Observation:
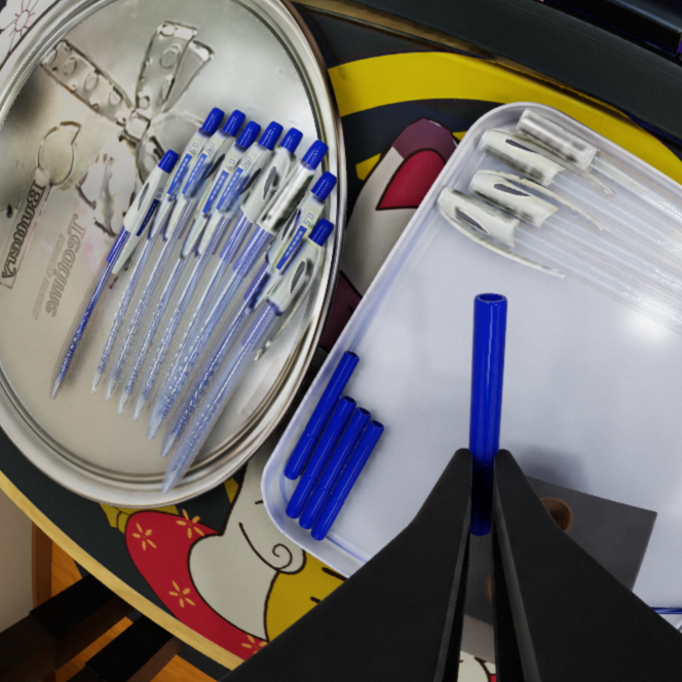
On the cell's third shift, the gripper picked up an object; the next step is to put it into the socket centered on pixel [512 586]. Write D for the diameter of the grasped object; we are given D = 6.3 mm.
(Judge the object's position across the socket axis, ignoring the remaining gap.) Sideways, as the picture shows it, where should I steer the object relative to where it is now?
Further right
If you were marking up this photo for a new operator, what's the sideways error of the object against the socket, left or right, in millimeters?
Left, 6 mm
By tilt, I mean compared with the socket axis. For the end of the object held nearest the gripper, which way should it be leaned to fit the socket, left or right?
left
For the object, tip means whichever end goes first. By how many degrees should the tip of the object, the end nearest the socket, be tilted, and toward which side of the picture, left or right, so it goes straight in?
8.0° to the right
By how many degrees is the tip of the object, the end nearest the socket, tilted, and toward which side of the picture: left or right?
8.0° to the left
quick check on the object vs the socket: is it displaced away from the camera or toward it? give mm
away from the camera, 8 mm
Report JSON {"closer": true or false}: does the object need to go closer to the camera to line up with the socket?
{"closer": true}
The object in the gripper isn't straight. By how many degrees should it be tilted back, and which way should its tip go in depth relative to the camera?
17.1°, tip away from the camera
